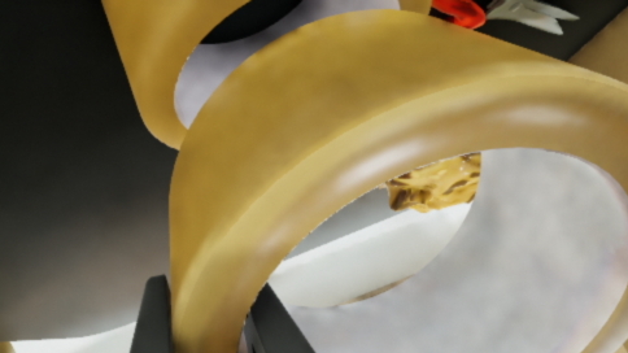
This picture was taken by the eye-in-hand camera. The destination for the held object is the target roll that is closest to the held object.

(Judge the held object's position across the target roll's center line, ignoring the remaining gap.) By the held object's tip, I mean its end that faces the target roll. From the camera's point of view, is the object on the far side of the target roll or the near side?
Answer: The near side
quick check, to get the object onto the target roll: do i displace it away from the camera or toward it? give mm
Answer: away from the camera, 9.3 mm
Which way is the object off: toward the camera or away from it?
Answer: Toward the camera, 9.3 mm.
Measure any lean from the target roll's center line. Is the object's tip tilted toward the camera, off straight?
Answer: No.
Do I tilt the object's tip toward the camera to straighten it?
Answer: Yes.
